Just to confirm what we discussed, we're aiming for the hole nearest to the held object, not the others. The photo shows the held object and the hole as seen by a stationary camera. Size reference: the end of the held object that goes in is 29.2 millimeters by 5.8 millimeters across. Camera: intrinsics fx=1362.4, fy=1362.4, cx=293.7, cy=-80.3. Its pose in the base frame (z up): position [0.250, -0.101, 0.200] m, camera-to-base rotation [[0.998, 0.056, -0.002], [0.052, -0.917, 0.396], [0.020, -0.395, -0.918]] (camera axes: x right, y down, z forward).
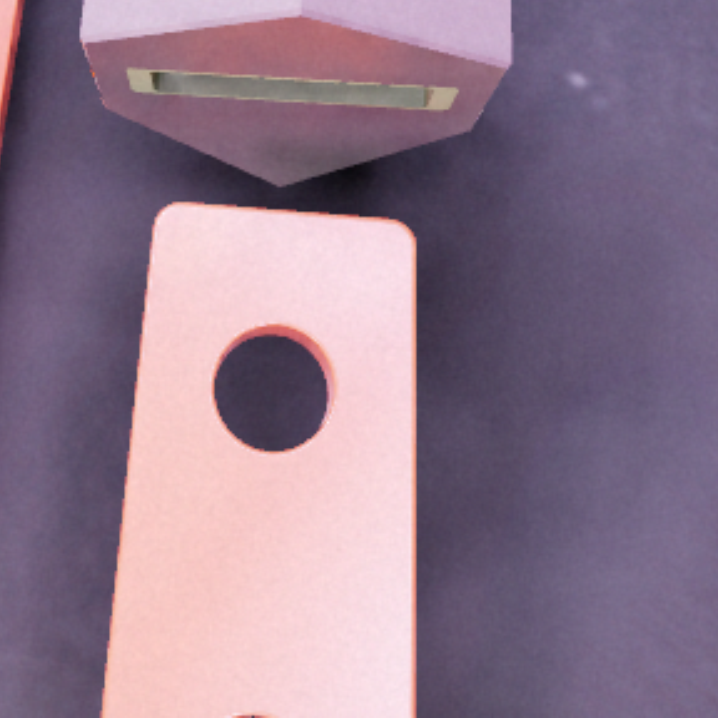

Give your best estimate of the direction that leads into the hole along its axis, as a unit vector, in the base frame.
[0.00, 1.00, 0.00]

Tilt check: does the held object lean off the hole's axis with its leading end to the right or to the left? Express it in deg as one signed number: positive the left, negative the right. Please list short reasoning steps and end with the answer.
Leading end at (285, 215)
30 mm back along its center line: (268, 506)
If it were straight, that would be at (268, 507)
The difference has a component of 0.7 px to the left
At about 9.76 px/mm, that's 0.7 / 9.76 = 0.1 mm
Its back end leans asin(0.1 / 30) = 0° that way
Answer: 0

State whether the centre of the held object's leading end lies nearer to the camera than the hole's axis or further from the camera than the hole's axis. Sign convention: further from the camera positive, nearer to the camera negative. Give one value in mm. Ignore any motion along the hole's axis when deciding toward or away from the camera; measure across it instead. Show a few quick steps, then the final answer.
Leading end at (285, 215), hole at (291, 90)
Gap along the axis ≈ 13.3 mm
Pushed straight in, it lands at (291, 100)
Its miss has a component of 9.9 px further from the camera
Scale that way ≈ 2.43 px/mm
Offset = 9.9 / 2.43 = 4.1 mm
Answer: 4.1

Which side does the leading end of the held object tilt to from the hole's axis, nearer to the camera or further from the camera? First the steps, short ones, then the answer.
If it were straight, the held object would be seen about 79° from end-on
It's seen about 75° from end-on
Its back end leans 79 - 75 = 4° nearer to the camera, so its leading end points further from the camera
Answer: Further

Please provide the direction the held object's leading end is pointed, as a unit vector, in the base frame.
[0.00, 1.00, -0.06]

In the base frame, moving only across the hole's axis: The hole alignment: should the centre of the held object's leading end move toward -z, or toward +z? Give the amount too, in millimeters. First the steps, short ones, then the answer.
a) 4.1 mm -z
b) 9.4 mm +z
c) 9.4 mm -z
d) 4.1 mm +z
Move to the right ≈ 0.0 mm, along [1.00, 0.00, 0.00]
Move further from the camera ≈ -4.1 mm, along [0.00, 0.00, -1.00]
z: 0.0 × 0.0 + -4.1 × -1.0 = 4.1 mm
Answer: d

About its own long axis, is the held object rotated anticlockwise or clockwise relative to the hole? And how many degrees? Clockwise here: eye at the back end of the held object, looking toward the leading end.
3 degrees clockwise

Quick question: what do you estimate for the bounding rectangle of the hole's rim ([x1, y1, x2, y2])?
[149, 71, 435, 108]

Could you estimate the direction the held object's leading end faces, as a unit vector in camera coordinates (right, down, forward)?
[0.05, -0.89, 0.45]

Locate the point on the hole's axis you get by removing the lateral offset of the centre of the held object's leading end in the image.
(285, 208)
